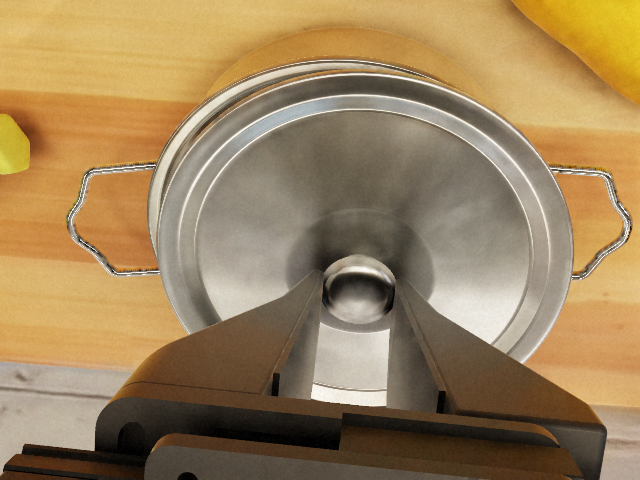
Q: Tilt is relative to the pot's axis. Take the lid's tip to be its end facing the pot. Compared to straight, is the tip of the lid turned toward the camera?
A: No

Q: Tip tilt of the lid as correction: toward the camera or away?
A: As correction, the tip should be tilted 6° toward the camera.

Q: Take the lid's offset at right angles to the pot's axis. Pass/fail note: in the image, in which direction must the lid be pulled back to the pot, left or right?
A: Left

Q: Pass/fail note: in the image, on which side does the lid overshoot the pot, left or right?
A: Right

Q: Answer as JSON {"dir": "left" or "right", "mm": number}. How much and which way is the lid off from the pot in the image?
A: {"dir": "right", "mm": 5}
